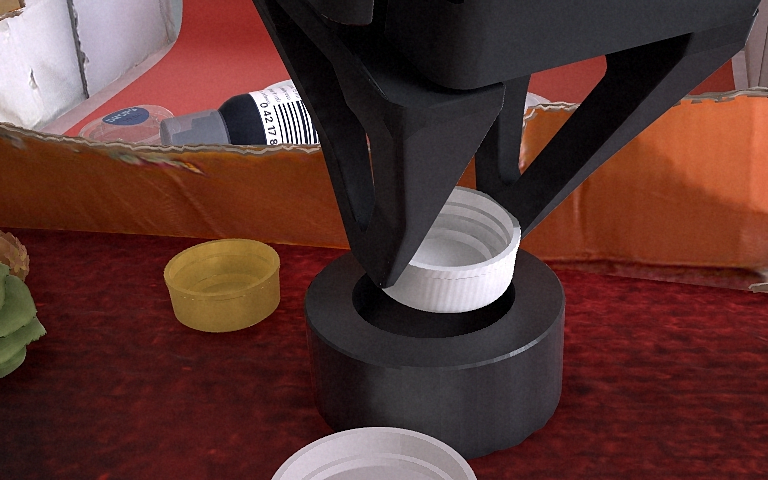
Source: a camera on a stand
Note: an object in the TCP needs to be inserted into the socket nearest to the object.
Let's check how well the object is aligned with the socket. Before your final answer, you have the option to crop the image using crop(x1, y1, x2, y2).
crop(270, 110, 620, 460)
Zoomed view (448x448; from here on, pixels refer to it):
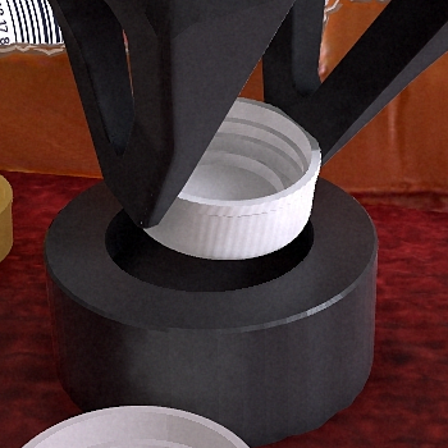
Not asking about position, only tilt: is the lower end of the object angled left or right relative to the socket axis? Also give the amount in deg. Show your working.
Lower end at (219, 207)
10 mm back along its center line: (222, 163)
If it were straight, that would be at (217, 160)
The difference has a component of 4.5 px right
At about 5.5 px/mm, that's 4.5 / 5.5 = 0.8 mm
Its upper end leans asin(0.8 / 10) = 5° that way, so its lower end points left
Answer: Left, 5 degrees
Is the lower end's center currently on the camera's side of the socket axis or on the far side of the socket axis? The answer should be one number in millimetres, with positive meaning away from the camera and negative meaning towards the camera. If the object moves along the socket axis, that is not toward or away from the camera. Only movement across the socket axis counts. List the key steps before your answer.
Lower end at (219, 207), socket at (208, 233)
Gap along the axis ≈ 3.0 mm
Pushed straight in, it lands at (219, 221)
Its miss has a component of 12.0 px away from the camera
Scale that way ≈ 2.77 px/mm
Offset = 12.0 / 2.77 = 4.3 mm
Answer: 4.3
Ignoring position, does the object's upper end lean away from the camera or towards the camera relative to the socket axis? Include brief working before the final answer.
If it were straight, the object would be seen about 60° from end-on
It's seen about 53° from end-on
Its upper end leans 60 - 53 = 7° towards the camera, so its lower end points away from the camera
Answer: Towards
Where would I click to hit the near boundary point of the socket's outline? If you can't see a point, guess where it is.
(210, 292)
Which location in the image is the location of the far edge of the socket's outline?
(207, 182)
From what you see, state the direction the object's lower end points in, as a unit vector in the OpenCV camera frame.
[-0.03, 0.81, 0.58]
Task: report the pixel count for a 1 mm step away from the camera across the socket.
2.8
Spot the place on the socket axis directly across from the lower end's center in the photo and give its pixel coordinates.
(208, 219)
